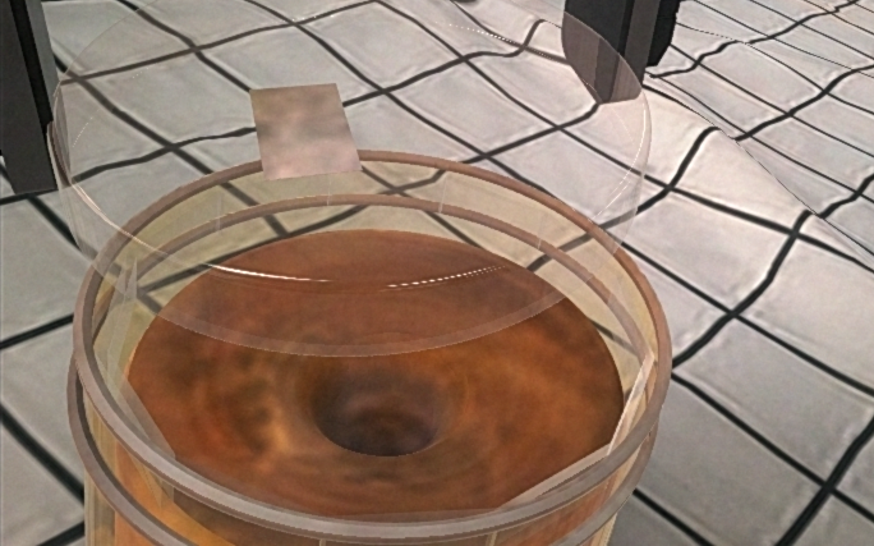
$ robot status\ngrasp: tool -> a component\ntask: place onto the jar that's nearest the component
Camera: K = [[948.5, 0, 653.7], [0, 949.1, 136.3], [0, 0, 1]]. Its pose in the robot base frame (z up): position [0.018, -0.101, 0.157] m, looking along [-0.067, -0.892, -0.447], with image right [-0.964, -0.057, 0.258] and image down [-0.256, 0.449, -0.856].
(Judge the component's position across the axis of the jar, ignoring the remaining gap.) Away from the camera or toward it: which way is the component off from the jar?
away
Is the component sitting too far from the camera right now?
Yes
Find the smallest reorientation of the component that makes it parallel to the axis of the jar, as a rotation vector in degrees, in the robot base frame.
[8, -5, 0]
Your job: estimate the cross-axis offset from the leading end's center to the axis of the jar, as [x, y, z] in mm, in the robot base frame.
[-11.6, 18.5, 0.0]
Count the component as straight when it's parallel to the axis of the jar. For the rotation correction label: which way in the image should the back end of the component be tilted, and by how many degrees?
Right, 6°
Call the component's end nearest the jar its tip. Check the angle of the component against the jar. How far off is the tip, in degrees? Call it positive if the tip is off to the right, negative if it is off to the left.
+6°
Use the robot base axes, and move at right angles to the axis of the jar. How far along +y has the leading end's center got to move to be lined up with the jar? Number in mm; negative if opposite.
18.5
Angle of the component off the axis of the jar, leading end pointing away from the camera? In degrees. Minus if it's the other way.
7
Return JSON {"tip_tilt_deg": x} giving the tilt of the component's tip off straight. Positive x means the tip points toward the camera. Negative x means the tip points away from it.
{"tip_tilt_deg": -7}
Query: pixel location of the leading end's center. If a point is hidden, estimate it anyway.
(375, 149)
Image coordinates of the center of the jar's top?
(402, 294)
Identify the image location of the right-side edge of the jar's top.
(671, 324)
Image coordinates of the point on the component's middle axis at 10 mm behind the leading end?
(375, 96)
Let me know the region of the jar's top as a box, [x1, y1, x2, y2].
[74, 147, 671, 531]
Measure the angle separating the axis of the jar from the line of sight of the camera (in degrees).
51°
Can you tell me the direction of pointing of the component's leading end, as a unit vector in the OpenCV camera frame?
[-0.17, 0.80, 0.57]
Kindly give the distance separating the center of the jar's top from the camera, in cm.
14.7 cm
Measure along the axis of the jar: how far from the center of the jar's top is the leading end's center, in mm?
11.8 mm
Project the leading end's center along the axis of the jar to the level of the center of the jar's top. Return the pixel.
(366, 210)
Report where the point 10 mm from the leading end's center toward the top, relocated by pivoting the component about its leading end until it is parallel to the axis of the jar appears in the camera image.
(383, 93)
